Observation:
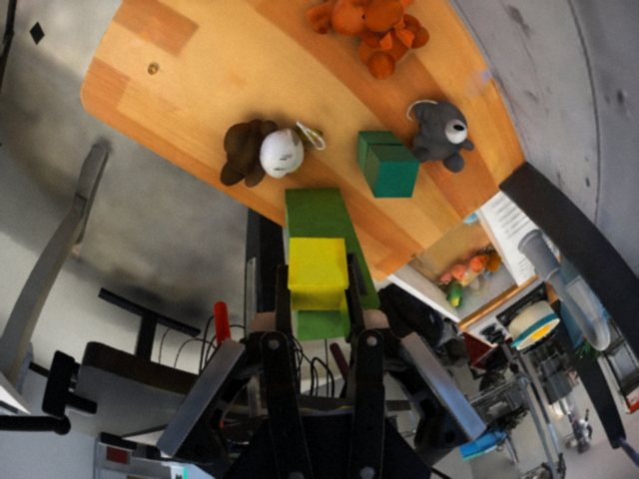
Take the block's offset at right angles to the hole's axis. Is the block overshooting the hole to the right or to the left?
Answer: left
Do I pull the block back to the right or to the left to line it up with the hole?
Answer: right
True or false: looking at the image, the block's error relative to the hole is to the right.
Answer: False
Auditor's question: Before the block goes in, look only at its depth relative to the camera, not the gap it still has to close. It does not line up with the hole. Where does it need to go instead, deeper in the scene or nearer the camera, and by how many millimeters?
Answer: Deeper in the scene, 15.6 mm
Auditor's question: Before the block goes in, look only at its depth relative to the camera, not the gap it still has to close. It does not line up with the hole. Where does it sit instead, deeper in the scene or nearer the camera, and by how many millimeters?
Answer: Nearer the camera, 15.6 mm
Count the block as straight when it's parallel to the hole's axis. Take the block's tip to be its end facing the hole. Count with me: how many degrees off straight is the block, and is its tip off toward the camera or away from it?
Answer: 8.7 degrees, away from the camera.
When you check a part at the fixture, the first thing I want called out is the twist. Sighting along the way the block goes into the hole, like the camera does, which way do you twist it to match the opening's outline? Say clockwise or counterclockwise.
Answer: counterclockwise
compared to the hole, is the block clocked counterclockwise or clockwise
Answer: clockwise
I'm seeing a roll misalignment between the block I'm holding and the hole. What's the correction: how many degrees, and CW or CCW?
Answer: 6.1° CCW
